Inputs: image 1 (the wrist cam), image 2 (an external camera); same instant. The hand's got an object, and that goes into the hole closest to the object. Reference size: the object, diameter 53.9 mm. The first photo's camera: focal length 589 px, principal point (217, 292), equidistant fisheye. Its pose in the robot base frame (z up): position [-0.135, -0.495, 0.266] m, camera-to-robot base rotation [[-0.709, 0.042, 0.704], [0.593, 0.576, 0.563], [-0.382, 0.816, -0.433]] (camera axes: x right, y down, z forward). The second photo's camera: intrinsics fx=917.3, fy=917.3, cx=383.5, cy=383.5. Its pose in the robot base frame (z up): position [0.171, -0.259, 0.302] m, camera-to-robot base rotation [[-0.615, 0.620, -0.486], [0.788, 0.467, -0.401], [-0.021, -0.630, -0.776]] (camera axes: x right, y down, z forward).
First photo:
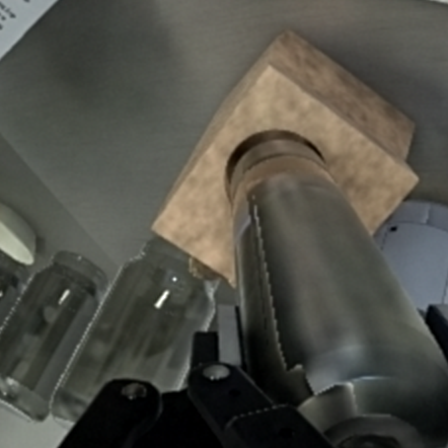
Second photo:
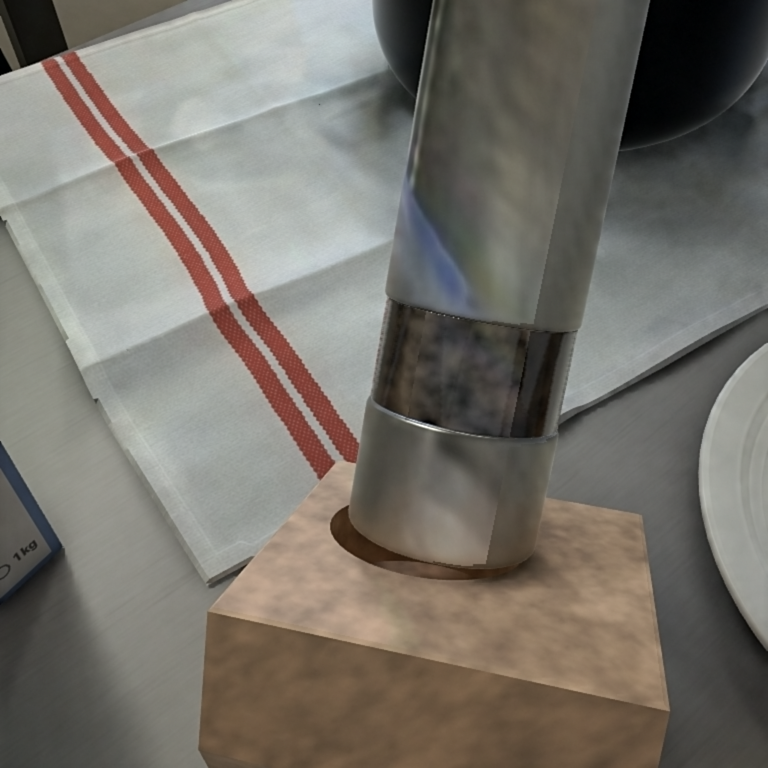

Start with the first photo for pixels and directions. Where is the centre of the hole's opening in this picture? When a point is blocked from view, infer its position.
(276, 180)
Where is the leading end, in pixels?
(280, 187)
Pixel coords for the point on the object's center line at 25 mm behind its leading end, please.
(285, 201)
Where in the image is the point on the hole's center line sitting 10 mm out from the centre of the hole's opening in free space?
(276, 186)
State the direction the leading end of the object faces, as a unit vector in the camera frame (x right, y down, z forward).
[0.00, -0.45, 0.89]
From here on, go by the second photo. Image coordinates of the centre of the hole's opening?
(427, 533)
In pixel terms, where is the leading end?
(440, 531)
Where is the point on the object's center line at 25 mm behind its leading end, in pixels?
(456, 448)
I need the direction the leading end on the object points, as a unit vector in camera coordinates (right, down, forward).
[-0.16, 0.97, 0.19]
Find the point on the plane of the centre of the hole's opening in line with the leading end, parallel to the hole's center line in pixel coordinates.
(439, 538)
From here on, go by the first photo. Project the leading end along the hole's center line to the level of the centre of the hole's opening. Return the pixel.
(280, 186)
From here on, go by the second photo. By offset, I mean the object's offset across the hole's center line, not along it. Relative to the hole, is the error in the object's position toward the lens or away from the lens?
Toward the lens
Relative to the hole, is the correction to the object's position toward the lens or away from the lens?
Away from the lens
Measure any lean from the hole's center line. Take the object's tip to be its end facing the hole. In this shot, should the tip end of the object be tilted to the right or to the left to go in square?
It should be tilted to the right.
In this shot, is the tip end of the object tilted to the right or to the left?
It's tilted to the left.
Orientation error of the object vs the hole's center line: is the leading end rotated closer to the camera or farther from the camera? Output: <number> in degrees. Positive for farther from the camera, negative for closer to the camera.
-3.7
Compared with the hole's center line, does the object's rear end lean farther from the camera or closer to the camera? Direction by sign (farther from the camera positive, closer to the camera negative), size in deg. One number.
3.7
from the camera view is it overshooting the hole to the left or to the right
to the right
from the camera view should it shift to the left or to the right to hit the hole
to the left
